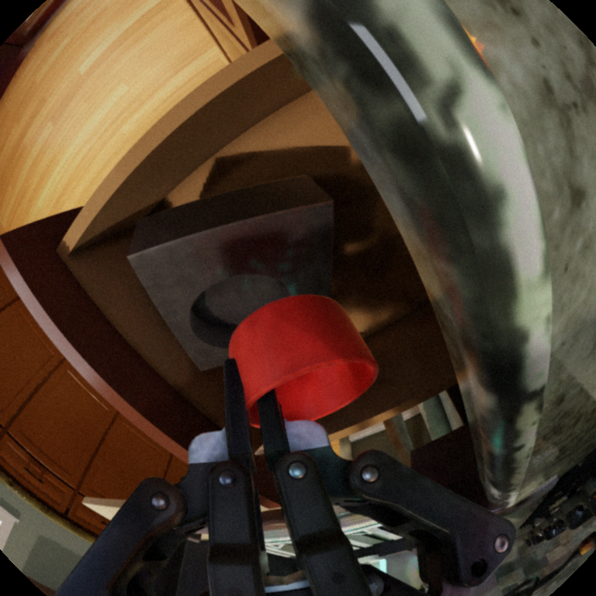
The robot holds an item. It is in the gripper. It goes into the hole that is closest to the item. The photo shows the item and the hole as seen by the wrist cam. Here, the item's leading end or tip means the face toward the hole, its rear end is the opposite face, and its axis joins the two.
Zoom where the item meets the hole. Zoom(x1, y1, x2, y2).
zoom(160, 180, 480, 500)
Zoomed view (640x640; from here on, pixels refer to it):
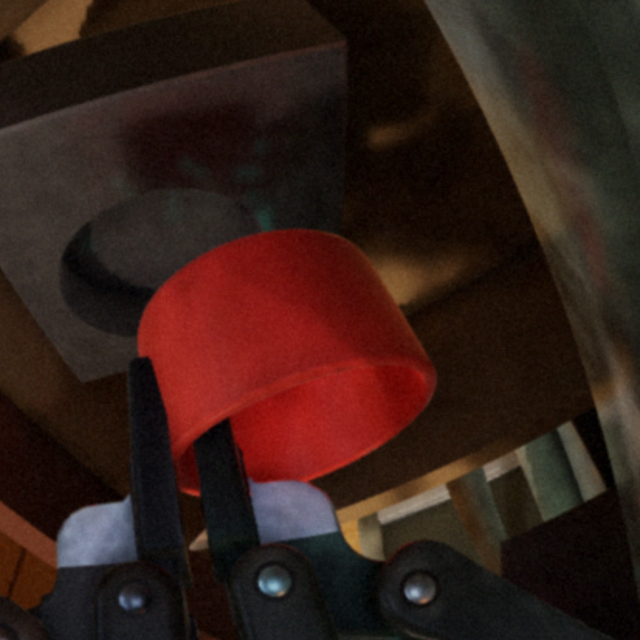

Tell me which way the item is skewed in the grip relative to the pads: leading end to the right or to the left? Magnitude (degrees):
7° left

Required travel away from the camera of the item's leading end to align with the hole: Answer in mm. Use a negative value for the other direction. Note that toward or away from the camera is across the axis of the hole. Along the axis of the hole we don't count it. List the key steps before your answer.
Leading end at [256, 311], hole at [165, 273]
Gap along the axis ≈ 30.8 mm
Pushed straight in, it lands at [219, 215]
Its miss has a component of 39.5 px nearer to the camera
Scale that way ≈ 2.68 px/mm
Offset = 39.5 / 2.68 = 14.7 mm
Answer: +14.7

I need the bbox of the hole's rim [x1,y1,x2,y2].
[59, 189, 267, 337]

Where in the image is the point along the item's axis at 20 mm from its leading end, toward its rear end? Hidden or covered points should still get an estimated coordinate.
[287, 391]

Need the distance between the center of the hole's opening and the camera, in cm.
14.4 cm

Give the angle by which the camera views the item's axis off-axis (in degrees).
56

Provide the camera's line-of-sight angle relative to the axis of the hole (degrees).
49

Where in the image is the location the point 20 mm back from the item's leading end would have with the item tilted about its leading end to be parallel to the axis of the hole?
[287, 391]
